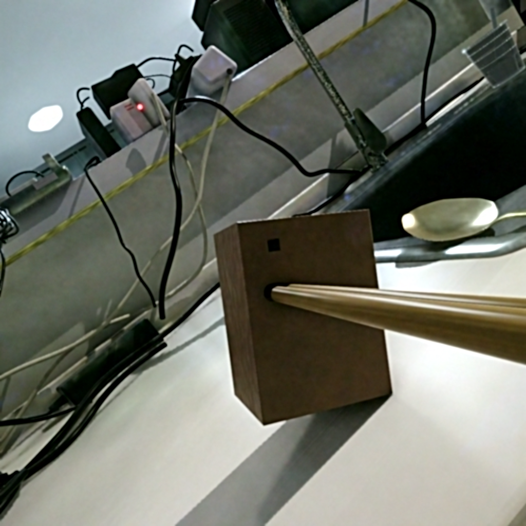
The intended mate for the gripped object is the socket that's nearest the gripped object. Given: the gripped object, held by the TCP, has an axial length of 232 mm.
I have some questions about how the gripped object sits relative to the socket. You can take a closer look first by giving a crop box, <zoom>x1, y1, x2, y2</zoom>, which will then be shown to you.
<zoom>230, 230, 340, 340</zoom>
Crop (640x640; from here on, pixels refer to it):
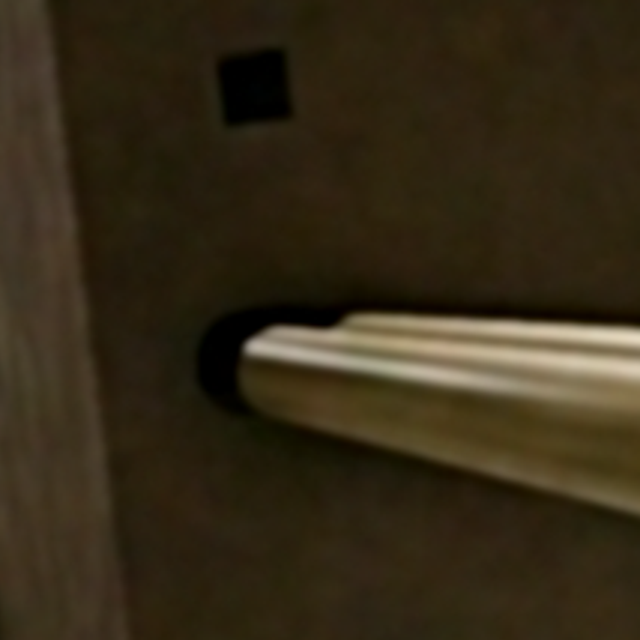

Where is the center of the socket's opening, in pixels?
(289, 356)

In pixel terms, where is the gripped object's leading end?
(316, 365)

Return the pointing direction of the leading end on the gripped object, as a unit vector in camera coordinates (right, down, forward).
[-0.30, 0.02, 0.95]

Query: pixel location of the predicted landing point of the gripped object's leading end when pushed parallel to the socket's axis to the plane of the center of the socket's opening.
(301, 364)

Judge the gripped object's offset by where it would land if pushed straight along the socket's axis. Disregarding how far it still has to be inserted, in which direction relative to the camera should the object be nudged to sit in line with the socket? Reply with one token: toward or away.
toward

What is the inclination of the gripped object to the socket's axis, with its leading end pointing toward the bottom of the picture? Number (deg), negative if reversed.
-1.4
